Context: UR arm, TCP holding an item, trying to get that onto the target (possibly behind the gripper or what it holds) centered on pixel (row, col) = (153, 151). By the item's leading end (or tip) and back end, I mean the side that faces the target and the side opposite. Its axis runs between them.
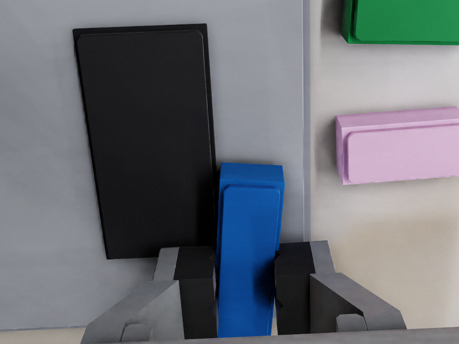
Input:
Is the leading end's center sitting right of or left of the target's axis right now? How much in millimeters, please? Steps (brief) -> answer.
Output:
Leading end at (246, 244), target at (151, 153)
Gap along the axis ≈ 0.3 mm
Pushed straight on, it lands at (246, 243)
Its miss has a component of 105.7 px right
Scale that way ≈ 3.81 px/mm
Offset = 105.7 / 3.81 = 27.7 mm
=> Right, 27.7 mm
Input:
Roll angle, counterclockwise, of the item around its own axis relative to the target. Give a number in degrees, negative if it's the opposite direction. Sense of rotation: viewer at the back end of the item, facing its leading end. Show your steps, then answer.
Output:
Across its leading end, its midline runs from (217, 242) to (275, 245)
Matched to the target, that would run from (217, 245) to (275, 243)
So it's rolled about 6° clockwise
=> -6
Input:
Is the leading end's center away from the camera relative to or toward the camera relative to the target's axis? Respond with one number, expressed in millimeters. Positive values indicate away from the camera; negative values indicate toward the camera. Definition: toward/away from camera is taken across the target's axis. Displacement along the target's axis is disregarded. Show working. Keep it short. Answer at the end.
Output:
Leading end at (246, 244), target at (151, 153)
Gap along the axis ≈ 0.3 mm
Pushed straight on, it lands at (246, 243)
Its miss has a component of 77.9 px away from the camera
Scale that way ≈ 3.38 px/mm
Offset = 77.9 / 3.38 = 23.0 mm
=> 23.0
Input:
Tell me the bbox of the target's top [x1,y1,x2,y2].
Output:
[74, 29, 218, 260]
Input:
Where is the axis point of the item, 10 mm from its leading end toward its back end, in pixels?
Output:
(246, 265)
